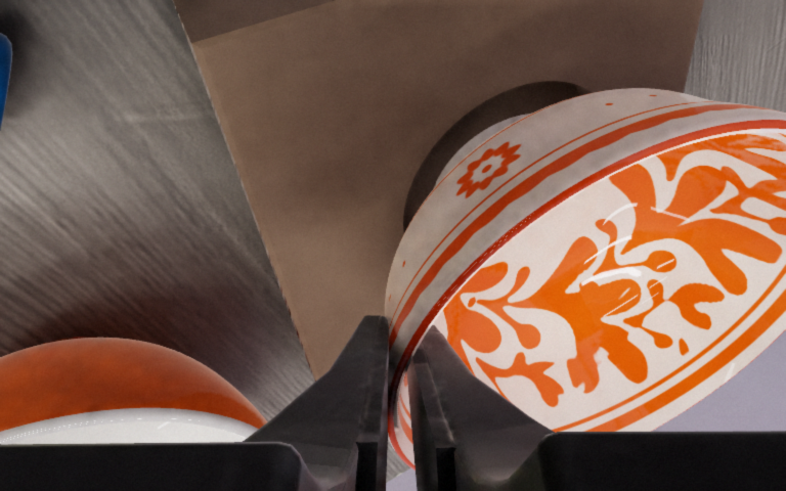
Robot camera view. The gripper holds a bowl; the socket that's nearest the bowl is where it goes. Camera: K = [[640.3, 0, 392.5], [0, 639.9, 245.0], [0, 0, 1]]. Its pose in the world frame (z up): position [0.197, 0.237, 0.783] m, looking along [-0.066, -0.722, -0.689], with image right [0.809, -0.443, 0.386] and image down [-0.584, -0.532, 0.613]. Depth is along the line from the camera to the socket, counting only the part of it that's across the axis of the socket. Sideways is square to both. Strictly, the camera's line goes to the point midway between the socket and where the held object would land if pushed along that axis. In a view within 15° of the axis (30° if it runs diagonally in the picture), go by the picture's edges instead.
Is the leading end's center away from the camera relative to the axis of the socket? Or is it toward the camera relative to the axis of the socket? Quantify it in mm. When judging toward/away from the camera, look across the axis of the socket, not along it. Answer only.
Toward, 6.7 mm

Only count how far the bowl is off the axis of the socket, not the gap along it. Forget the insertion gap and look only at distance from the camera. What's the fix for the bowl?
Move it away from the camera.

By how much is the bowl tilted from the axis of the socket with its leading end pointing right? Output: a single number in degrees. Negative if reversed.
+3.9

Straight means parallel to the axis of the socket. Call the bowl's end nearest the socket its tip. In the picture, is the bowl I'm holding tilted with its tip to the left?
No

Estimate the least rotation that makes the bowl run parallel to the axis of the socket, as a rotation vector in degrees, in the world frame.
[0, 4, 0]

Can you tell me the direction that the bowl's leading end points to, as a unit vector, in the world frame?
[0.07, 0.00, -1.00]

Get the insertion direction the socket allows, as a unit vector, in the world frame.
[0.00, 0.00, -1.00]

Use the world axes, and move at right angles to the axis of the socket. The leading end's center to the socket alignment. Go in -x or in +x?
+x

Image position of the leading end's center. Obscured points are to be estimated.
[508, 188]

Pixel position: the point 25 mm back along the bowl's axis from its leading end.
[552, 244]

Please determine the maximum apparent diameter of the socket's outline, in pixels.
245 px

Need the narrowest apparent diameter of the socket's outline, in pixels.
159 px

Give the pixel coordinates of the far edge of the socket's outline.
[559, 243]

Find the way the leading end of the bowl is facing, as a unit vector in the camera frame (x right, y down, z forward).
[-0.33, -0.65, 0.68]

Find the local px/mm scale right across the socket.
3.4

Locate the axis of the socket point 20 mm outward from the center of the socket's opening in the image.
[549, 232]

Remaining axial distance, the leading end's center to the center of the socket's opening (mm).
3.6 mm

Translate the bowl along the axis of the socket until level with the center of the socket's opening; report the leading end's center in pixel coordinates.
[502, 181]

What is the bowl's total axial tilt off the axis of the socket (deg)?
4.0°
